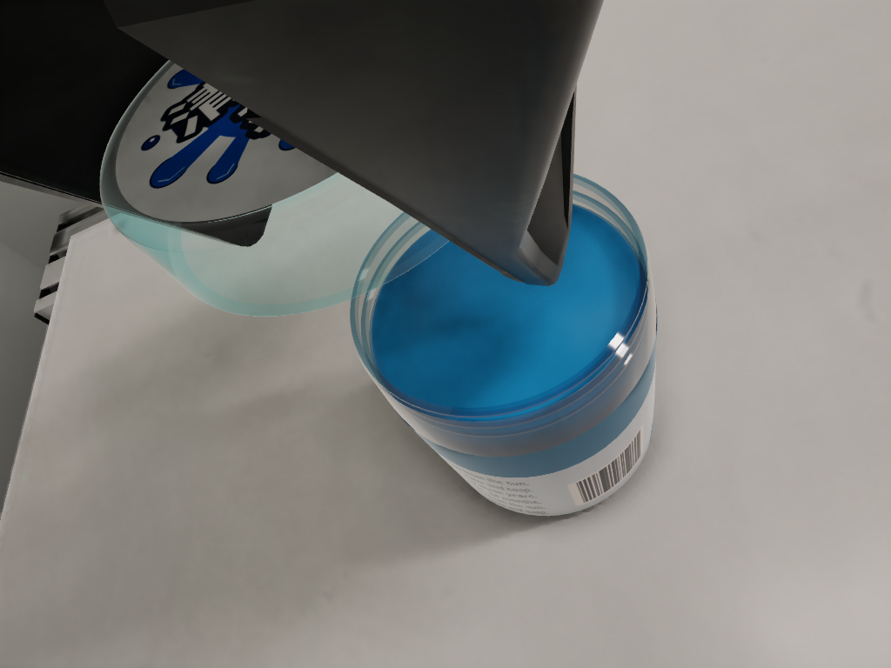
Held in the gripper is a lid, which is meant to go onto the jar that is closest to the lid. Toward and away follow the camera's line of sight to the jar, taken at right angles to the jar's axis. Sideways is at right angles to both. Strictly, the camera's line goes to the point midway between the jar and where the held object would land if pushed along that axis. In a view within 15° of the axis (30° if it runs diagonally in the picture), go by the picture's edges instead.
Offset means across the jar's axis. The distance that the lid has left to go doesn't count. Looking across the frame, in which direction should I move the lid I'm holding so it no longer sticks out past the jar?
To the right.
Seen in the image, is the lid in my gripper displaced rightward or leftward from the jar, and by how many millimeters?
Leftward, 14.7 mm
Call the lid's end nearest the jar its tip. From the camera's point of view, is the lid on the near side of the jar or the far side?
The far side.
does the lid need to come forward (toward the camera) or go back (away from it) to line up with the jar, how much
forward, 10.0 mm
